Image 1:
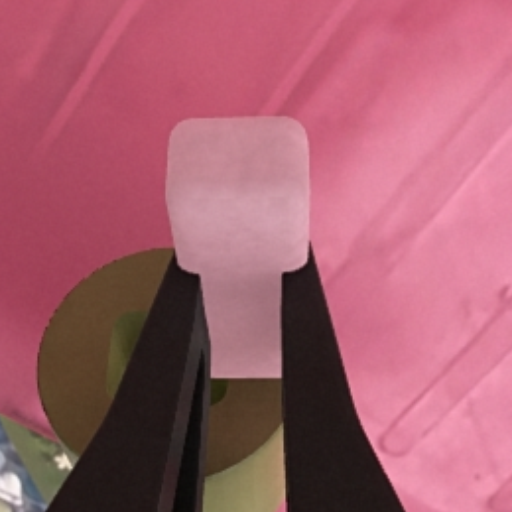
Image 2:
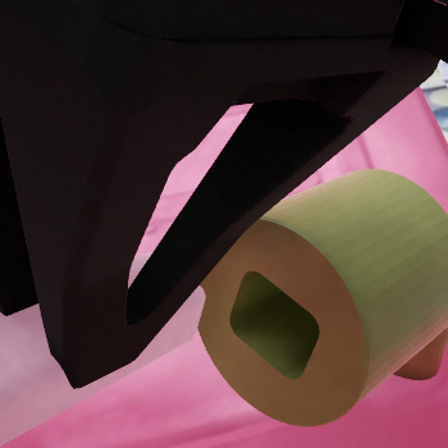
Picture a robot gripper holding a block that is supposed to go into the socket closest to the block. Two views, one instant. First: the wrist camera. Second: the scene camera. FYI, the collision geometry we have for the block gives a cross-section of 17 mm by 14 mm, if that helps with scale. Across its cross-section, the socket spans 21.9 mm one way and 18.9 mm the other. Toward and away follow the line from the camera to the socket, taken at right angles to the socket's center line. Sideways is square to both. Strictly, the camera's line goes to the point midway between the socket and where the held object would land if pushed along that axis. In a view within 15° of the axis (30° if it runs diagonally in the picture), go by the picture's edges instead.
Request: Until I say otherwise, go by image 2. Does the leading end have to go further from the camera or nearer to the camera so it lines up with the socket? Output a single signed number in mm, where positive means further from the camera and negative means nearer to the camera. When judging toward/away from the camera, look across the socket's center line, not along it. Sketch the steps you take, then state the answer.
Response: Image 2: leading end at (176, 292), socket at (272, 325)
Image 1: leading end at (250, 344), socket at (168, 357)
Let g be the gap along the axis, d the offset away from image 2's camera, and s the offset downward in image 2
s ≈ -15.5 mm
In image 2 it looks 13.0 mm out along the axis: 0.74 g + 0.67 d + 0.04 s = 13.0
In image 1 it looks 13.5 mm across the axis (right is positive): 0.72 d - 0.69 s = 13.5
Solving: g = 14.9 mm, d = 3.9 mm
Answer: -3.9
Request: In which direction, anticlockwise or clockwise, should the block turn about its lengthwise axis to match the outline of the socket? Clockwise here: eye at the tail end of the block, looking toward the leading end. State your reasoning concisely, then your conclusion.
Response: Across its leading end, its midline runs from (148, 271) to (205, 314)
Matched to the socket, that would run from (148, 270) to (205, 316)
So it's rolled about 2° anticlockwise
Answer: clockwise
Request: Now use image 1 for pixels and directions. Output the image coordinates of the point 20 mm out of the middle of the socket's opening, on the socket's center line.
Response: (157, 300)
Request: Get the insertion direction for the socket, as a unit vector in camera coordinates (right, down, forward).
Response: [0.00, 0.46, 0.89]
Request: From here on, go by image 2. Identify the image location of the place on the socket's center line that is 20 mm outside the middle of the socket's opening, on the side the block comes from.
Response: (205, 366)
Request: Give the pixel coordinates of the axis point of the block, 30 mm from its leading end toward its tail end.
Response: (44, 355)
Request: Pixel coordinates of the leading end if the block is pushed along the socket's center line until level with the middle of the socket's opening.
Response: (228, 268)
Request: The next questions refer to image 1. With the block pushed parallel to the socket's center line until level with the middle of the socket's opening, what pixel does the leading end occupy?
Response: (251, 384)
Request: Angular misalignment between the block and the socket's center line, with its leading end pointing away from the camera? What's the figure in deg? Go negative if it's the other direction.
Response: 1
